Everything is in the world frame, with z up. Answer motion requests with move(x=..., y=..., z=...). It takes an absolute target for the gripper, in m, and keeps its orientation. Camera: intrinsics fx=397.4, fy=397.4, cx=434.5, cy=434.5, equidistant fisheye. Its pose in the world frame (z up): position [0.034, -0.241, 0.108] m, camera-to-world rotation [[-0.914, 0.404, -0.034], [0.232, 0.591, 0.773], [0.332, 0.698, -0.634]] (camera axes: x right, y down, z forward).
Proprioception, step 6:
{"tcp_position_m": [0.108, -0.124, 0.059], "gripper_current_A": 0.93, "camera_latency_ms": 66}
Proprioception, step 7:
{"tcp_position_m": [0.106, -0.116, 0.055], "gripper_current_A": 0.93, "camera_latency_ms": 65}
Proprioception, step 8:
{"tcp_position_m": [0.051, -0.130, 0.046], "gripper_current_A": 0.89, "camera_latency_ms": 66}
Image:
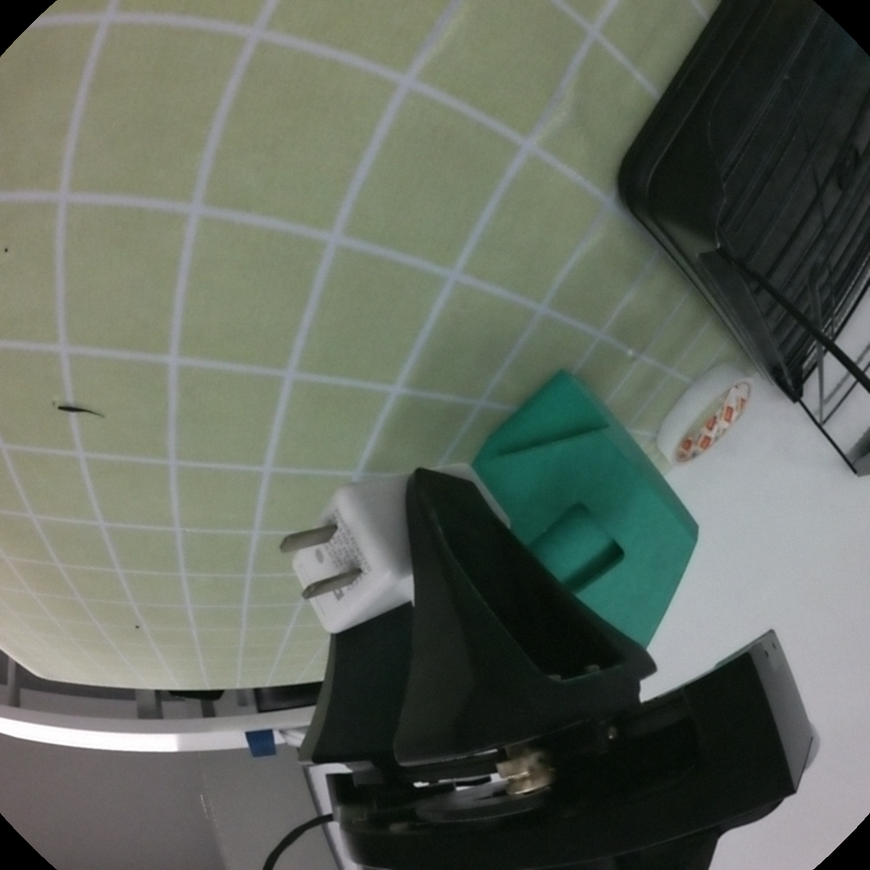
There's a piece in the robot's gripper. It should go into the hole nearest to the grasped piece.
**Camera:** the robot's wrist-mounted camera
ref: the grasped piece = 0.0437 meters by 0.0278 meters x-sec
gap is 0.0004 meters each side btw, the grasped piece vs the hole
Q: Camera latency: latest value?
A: 66 ms
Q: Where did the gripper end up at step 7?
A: [0.106, -0.116, 0.055]
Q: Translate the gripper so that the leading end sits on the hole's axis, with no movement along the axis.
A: move(x=0.036, y=-0.127, z=0.078)
